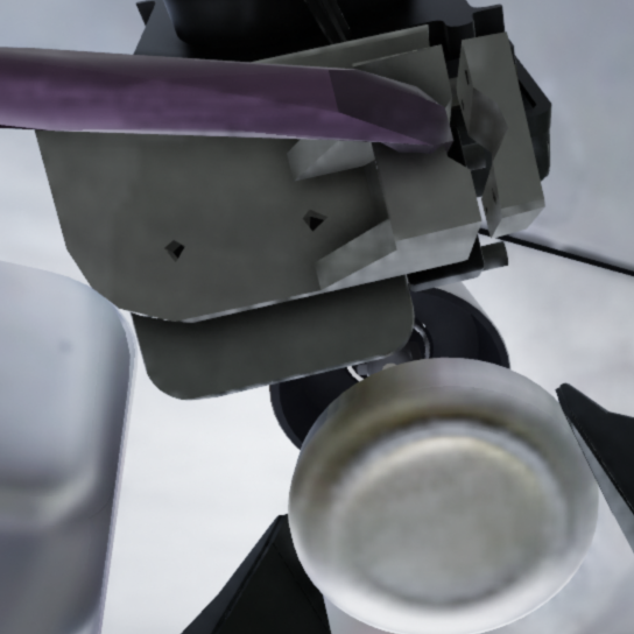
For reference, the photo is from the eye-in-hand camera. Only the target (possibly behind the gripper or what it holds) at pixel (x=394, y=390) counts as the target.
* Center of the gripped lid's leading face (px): (444, 493)
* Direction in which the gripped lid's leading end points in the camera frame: [-0.09, -0.47, 0.88]
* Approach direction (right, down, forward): [-0.19, -0.61, 0.77]
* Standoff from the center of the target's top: 37.7 mm
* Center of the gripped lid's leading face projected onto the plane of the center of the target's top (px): (420, 393)
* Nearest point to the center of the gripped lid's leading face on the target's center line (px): (412, 491)
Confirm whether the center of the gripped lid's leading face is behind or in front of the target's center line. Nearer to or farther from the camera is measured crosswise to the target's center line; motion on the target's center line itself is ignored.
Behind
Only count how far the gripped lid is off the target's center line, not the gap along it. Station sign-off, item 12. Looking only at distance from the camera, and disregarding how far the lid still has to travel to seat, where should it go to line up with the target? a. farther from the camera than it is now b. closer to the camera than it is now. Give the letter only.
b
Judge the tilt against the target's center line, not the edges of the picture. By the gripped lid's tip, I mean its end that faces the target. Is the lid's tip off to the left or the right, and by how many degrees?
The right, 4°
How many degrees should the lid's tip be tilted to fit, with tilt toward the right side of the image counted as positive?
-4°
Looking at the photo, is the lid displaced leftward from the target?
No
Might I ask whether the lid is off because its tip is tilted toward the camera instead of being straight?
No
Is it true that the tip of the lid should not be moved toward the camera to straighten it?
No
